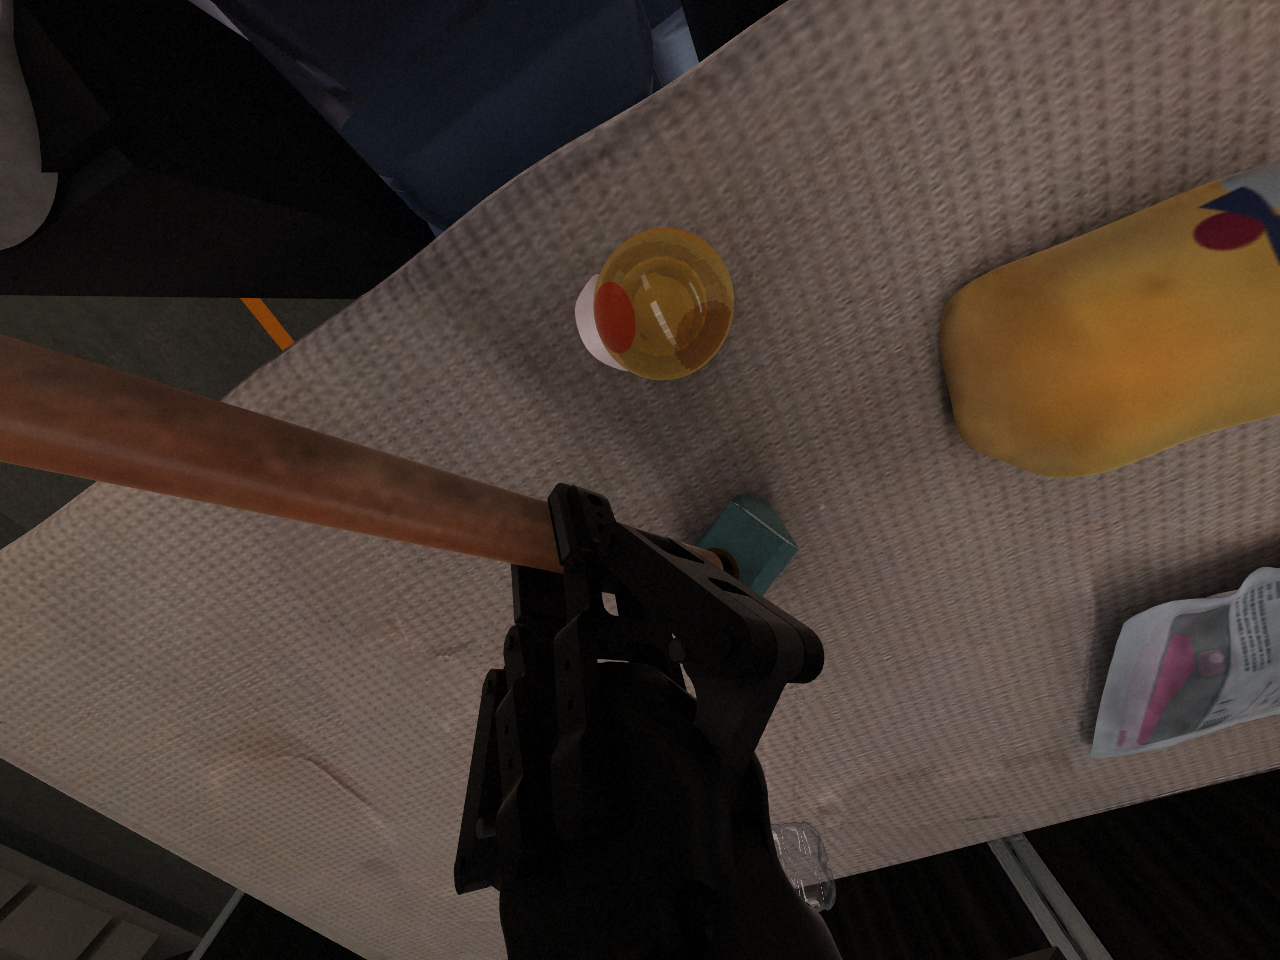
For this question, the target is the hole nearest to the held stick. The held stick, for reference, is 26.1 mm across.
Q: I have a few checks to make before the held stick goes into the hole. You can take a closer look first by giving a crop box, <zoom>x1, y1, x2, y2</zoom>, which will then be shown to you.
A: <zoom>680, 520, 790, 630</zoom>
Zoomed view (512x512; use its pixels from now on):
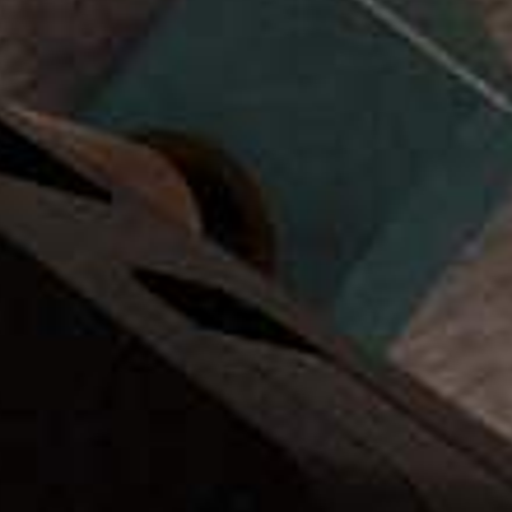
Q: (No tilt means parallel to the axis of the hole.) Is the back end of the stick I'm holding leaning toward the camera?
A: No.
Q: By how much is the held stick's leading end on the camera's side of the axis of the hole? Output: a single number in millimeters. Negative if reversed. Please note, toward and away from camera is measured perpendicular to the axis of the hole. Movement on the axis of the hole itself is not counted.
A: 3.5
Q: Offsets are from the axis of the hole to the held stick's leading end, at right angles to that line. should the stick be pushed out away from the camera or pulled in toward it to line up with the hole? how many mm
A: pushed out away from the camera, 3.5 mm
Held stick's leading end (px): (116, 259)
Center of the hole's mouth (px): (151, 265)
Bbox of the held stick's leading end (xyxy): [33, 144, 206, 378]
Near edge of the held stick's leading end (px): (203, 284)
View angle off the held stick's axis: 43°
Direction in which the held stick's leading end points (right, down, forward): [0.77, 0.30, 0.56]
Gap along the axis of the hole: 13.6 mm
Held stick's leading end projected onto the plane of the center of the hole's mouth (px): (175, 276)
